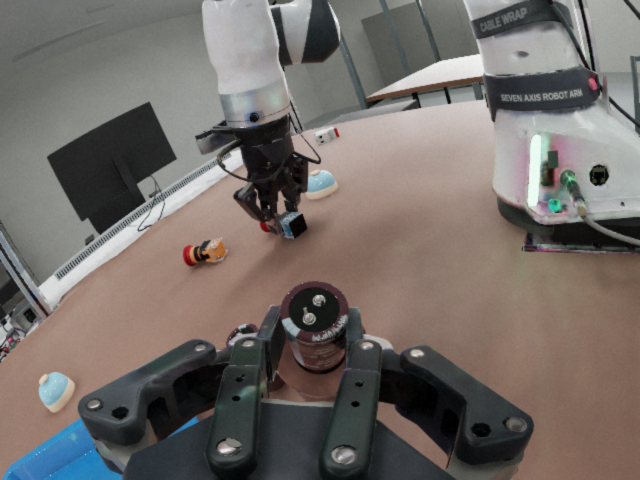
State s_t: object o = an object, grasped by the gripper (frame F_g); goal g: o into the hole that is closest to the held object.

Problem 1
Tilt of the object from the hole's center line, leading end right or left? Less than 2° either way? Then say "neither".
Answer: neither
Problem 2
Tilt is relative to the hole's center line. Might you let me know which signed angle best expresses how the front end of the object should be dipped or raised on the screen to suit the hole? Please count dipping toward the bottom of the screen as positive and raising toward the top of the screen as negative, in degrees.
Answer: -9°
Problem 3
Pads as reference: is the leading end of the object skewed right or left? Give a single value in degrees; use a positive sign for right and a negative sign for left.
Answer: 0
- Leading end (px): (319, 345)
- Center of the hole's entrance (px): (319, 347)
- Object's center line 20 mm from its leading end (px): (317, 331)
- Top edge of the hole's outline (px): (319, 320)
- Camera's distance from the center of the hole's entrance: 18.7 cm
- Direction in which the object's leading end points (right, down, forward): [0.05, 0.64, 0.77]
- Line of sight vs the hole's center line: 11°
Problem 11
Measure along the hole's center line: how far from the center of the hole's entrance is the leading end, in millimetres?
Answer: Hard to tell from nearly end-on: about 0 to 20 mm. A look from the side would settle it.
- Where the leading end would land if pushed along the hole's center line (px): (319, 347)
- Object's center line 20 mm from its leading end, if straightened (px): (317, 337)
